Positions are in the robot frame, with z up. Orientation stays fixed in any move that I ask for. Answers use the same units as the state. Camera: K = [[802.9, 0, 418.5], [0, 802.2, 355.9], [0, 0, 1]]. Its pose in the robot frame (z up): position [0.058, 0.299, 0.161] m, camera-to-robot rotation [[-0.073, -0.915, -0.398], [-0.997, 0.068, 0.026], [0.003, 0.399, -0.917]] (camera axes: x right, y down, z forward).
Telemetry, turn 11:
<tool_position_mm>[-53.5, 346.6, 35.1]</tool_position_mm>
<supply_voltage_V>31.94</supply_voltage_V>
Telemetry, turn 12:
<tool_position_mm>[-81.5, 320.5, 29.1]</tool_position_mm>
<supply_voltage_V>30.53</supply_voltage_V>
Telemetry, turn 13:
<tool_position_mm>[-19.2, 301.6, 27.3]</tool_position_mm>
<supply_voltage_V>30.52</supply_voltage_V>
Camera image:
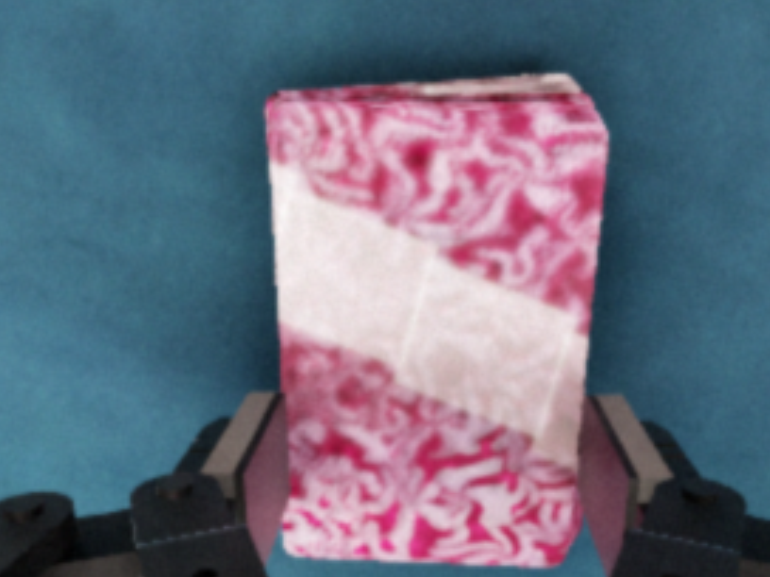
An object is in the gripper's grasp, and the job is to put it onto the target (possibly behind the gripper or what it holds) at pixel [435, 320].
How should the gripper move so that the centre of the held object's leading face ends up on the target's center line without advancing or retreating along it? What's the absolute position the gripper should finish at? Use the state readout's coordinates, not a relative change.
[-18.8, 301.4, 27.3]

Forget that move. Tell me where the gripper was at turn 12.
[-81.5, 320.5, 29.1]

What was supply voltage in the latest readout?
30.52 V

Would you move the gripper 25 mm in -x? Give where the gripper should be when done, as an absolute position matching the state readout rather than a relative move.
[-44.2, 301.6, 27.3]
